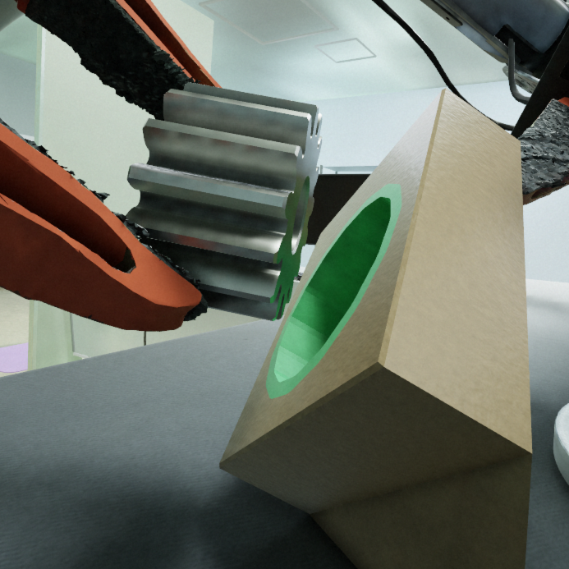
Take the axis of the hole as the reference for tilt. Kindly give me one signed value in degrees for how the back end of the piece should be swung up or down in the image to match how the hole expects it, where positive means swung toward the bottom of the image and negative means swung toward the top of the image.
-20°
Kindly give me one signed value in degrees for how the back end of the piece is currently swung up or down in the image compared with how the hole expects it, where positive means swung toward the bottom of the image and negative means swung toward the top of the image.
+20°
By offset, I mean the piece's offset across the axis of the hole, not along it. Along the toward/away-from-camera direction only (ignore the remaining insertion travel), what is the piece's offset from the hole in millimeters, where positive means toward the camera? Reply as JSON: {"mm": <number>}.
{"mm": 5}
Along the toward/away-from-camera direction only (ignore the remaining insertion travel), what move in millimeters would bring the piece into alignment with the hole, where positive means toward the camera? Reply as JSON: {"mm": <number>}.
{"mm": -5}
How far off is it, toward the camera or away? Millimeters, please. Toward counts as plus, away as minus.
+5 mm
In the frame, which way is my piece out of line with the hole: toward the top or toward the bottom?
top
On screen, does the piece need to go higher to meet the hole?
No
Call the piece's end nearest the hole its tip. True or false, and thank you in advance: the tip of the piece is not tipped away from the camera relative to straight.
True
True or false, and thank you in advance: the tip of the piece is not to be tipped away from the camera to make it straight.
False
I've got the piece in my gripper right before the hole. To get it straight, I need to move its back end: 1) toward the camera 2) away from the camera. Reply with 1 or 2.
1
